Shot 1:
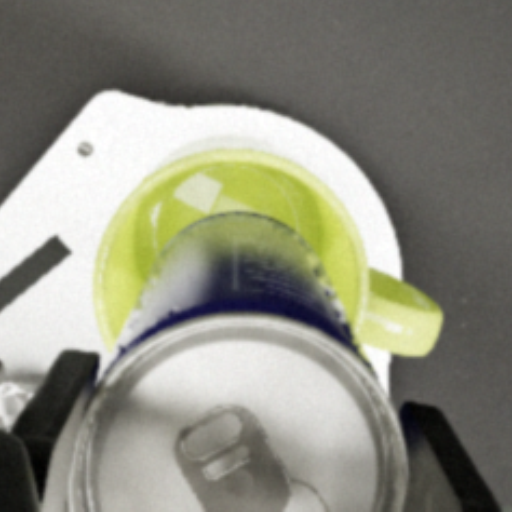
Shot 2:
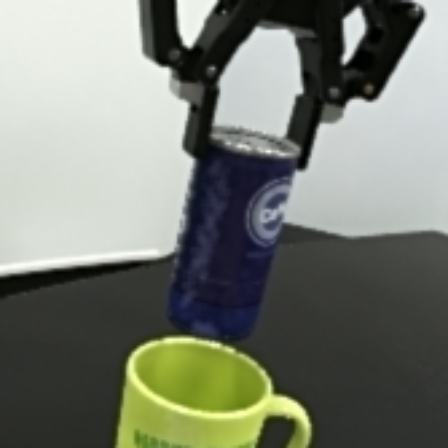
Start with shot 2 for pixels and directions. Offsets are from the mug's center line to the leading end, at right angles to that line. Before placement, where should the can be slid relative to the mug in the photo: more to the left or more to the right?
It should be slid more to the right.
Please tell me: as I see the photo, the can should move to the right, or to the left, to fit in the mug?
To the right
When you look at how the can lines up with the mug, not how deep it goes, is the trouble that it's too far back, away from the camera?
Yes
